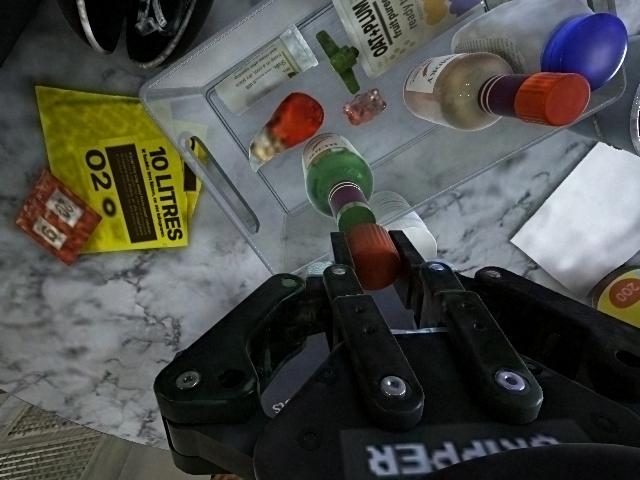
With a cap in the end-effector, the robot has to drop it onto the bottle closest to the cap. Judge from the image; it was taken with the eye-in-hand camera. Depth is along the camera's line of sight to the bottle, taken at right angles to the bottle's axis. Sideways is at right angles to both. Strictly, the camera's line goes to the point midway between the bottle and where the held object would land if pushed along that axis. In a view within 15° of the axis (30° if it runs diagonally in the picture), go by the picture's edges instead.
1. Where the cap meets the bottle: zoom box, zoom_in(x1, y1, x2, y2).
zoom_in(320, 180, 420, 280)
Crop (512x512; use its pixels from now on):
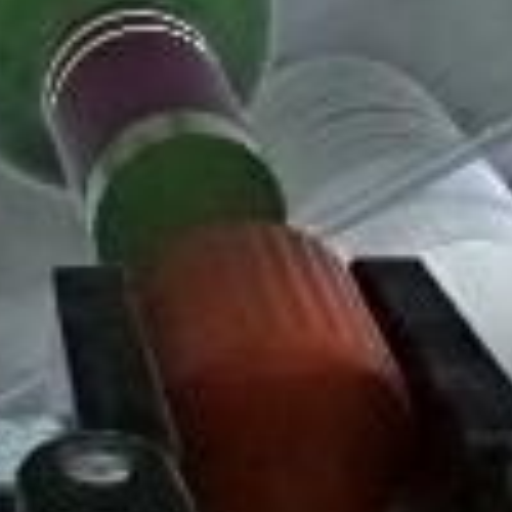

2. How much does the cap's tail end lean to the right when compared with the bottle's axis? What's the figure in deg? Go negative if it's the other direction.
-2
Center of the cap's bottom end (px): x=236, y=333
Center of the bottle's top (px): x=189, y=226
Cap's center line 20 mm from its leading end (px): x=277, y=449
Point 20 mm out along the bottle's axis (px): x=225, y=306
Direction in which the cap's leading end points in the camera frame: [-0.06, -0.47, 0.88]
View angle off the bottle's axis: 25°
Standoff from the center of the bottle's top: 22.2 mm
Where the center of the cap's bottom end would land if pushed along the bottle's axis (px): x=196, y=242
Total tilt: 3°
